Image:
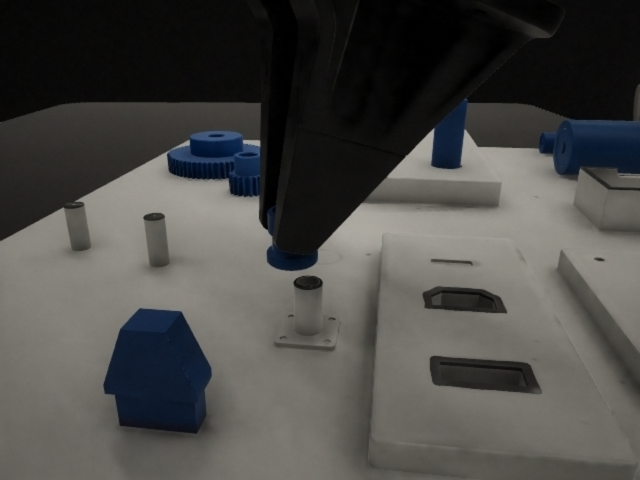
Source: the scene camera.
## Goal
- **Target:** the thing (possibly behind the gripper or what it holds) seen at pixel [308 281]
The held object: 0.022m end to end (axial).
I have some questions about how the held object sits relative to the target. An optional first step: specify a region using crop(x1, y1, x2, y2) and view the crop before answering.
crop(240, 230, 340, 330)
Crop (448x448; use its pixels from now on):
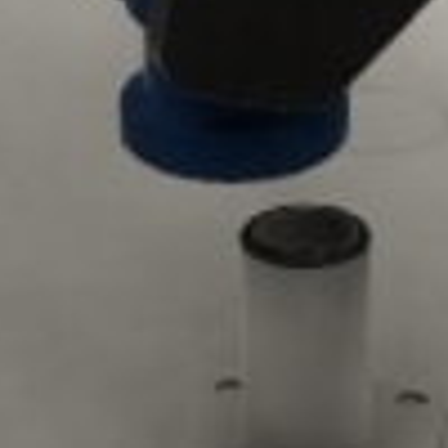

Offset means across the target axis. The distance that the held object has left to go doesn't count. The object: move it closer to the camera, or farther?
Closer

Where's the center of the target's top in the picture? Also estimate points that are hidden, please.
(305, 230)

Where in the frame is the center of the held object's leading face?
(235, 138)

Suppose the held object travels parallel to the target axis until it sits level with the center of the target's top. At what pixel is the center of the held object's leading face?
(236, 217)

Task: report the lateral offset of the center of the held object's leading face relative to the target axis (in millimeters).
5 mm
